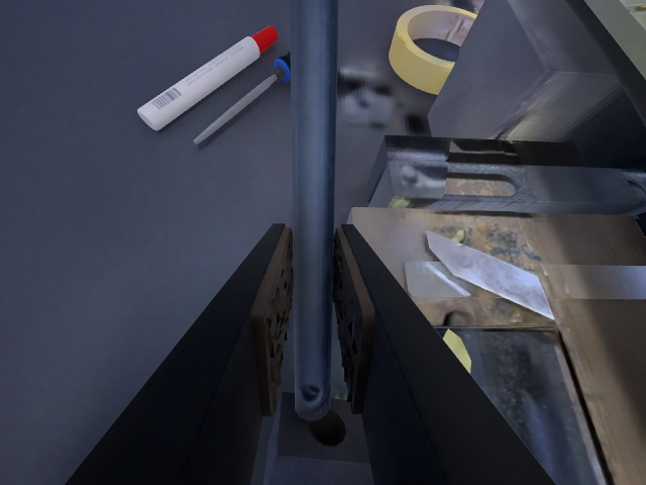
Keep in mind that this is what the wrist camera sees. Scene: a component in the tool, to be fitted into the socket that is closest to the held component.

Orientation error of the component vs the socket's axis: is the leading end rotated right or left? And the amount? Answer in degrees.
Right, 13°

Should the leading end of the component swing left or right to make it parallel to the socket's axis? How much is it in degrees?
Left, 13°

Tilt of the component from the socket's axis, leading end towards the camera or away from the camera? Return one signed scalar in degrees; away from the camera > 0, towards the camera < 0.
5

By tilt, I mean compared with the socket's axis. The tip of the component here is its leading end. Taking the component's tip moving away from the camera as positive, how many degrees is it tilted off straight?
5°

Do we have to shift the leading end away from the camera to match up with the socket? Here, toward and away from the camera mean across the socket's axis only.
No

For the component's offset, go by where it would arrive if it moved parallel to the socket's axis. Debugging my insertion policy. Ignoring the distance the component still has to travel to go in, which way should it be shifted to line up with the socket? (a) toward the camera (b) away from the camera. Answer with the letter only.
a

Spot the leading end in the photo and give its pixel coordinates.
(312, 404)

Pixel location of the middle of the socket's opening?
(327, 425)

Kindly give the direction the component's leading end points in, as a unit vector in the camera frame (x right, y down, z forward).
[-0.01, 0.98, 0.18]

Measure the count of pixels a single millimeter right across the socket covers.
2.8

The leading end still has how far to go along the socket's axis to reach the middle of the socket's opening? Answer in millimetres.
3.6 mm

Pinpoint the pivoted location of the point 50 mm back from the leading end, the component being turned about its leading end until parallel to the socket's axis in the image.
(346, 285)

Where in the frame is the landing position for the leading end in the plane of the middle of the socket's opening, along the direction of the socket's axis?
(310, 411)

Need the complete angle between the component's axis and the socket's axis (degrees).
14°
